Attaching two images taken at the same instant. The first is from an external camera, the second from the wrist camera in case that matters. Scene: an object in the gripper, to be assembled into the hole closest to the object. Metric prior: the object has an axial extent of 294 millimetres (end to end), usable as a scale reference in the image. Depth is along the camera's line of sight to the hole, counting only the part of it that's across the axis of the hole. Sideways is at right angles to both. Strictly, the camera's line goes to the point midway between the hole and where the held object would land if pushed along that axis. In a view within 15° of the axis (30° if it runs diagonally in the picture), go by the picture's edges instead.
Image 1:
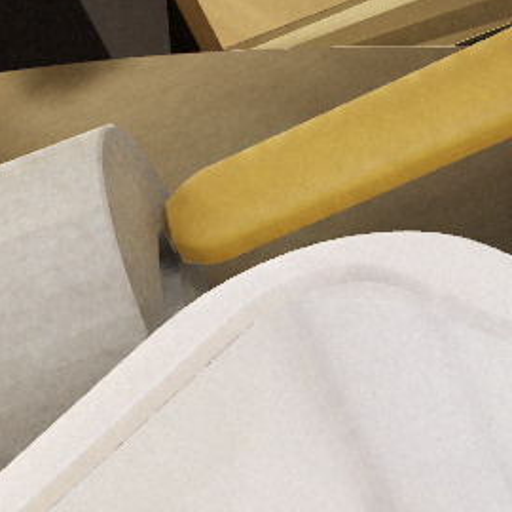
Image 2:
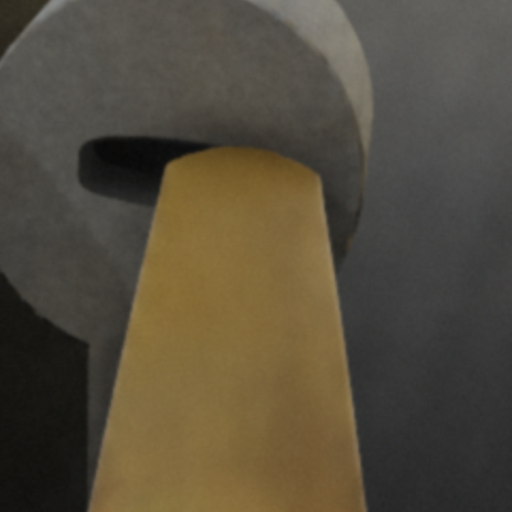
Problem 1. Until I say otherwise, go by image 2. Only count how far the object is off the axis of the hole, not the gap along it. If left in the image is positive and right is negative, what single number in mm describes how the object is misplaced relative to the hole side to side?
-9.2 mm

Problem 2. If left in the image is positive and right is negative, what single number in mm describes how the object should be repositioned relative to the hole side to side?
+9.2 mm

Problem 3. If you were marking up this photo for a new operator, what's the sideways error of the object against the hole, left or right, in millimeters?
Right, 9.2 mm

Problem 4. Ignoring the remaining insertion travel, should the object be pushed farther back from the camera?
Yes.

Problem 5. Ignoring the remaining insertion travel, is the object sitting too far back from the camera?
No.

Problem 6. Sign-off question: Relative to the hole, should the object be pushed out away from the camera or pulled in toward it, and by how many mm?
Out away from the camera, 4.7 mm

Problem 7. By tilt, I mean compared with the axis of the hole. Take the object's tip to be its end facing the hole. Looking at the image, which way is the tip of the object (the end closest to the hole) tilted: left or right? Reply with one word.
left

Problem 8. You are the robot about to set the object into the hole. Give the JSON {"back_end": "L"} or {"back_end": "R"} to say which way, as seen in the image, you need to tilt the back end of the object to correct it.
{"back_end": "L"}

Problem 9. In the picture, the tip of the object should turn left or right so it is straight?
right
